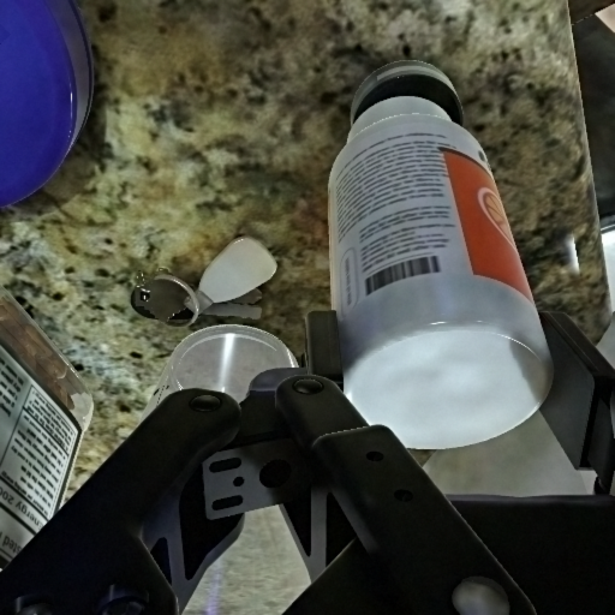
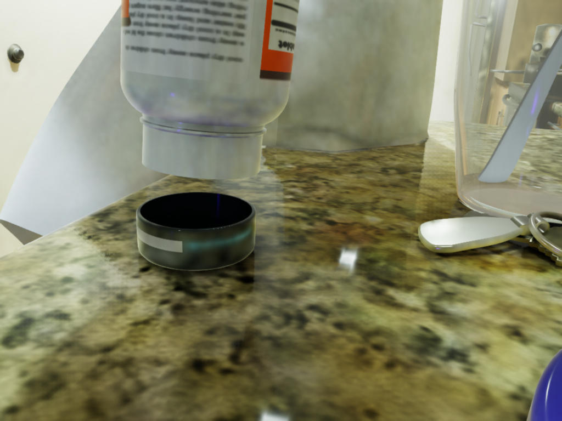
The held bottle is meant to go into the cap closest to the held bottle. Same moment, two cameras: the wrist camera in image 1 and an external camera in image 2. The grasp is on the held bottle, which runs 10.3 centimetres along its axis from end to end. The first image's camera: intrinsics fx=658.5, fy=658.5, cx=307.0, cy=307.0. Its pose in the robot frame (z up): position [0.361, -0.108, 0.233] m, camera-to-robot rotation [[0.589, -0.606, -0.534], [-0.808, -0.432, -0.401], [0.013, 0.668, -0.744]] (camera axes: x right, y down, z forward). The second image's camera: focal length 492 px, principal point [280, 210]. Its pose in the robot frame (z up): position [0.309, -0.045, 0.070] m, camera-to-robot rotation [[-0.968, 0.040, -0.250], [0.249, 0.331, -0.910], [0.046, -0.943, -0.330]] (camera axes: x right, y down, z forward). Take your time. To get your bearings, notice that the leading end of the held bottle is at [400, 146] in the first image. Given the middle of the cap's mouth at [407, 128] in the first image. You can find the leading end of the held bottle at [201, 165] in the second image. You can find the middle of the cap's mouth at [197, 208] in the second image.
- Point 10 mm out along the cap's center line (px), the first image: [411, 142]
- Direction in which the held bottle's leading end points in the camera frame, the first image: [0.00, -0.72, 0.69]
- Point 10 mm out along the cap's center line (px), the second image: [196, 180]
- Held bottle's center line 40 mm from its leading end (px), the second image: [210, 33]
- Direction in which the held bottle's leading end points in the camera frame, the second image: [-0.11, 0.95, 0.28]
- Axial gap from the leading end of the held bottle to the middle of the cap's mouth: 1.6 cm
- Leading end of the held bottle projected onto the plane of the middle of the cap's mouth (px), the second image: [202, 213]
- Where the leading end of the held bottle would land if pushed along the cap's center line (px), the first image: [395, 124]
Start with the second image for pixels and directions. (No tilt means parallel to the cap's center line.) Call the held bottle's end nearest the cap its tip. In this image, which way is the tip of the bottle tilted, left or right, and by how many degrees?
Left, 4 degrees
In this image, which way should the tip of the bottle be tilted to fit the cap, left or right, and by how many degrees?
Right, 4 degrees
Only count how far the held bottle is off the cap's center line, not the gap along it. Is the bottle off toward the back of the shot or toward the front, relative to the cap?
Toward the front
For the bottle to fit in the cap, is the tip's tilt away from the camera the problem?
No
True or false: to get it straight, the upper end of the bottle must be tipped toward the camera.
True
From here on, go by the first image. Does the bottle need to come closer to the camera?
No.
